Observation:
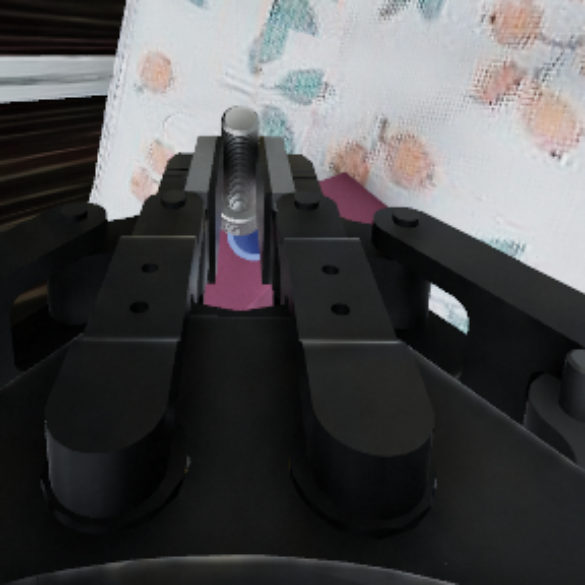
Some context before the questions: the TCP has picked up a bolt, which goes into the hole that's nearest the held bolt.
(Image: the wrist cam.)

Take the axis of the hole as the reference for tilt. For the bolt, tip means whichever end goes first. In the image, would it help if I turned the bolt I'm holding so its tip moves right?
Yes
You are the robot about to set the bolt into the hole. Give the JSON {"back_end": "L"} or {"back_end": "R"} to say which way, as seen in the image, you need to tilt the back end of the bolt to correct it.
{"back_end": "L"}
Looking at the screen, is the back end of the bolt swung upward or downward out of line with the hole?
upward
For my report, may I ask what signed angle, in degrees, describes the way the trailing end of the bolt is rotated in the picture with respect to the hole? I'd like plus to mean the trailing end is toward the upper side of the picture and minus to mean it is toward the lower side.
+10°
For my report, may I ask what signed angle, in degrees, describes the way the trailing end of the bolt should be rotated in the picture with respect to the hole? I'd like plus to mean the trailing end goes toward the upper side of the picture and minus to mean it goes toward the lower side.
-10°
